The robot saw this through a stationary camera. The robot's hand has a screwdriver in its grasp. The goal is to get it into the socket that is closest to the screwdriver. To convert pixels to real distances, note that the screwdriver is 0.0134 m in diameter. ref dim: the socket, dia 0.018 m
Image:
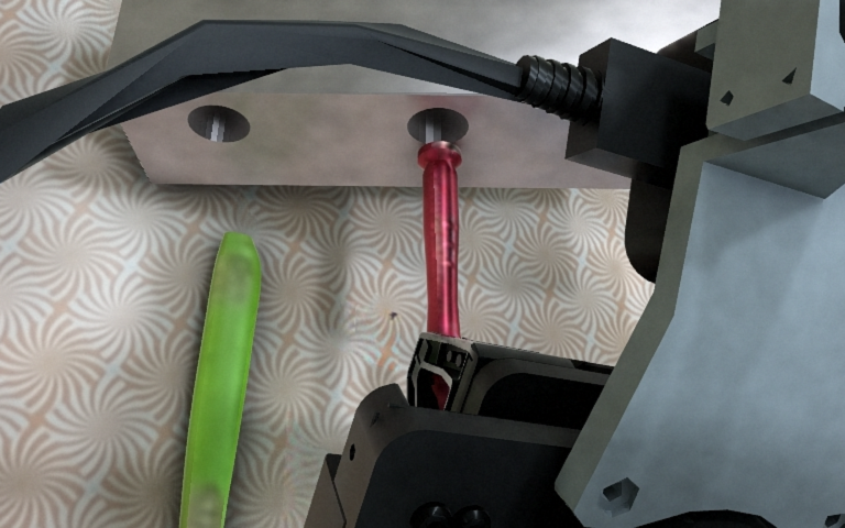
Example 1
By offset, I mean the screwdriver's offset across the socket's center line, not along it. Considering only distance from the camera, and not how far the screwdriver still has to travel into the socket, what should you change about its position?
Move it closer to the camera
